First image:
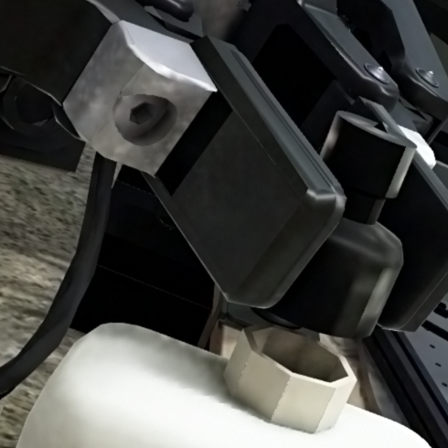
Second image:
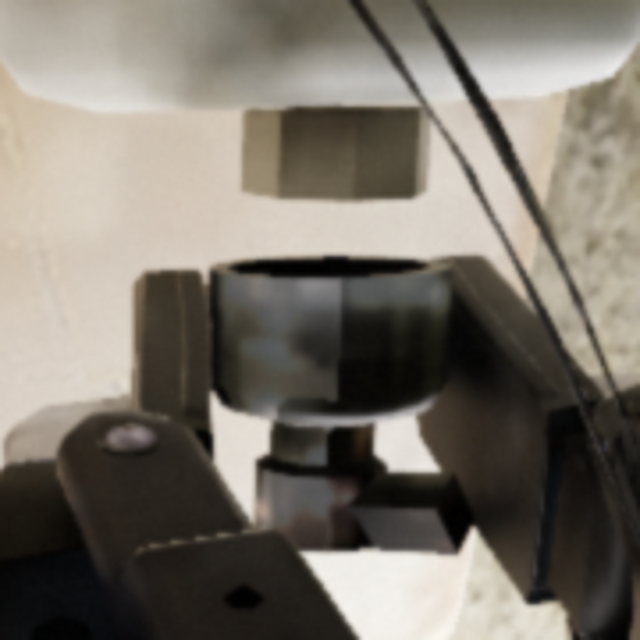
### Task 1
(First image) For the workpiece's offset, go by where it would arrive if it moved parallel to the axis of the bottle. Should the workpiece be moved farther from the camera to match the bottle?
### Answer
No

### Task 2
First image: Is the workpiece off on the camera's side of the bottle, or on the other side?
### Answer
the other side

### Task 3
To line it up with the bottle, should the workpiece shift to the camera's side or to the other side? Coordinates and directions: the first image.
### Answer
the camera's side

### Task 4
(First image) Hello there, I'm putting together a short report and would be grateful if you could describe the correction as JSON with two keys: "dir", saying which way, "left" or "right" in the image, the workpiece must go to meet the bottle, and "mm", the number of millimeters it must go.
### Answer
{"dir": "right", "mm": 2.6}

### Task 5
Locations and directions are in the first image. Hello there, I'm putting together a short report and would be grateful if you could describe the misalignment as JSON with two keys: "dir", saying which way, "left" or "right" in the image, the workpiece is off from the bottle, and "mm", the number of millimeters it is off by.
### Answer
{"dir": "left", "mm": 2.6}
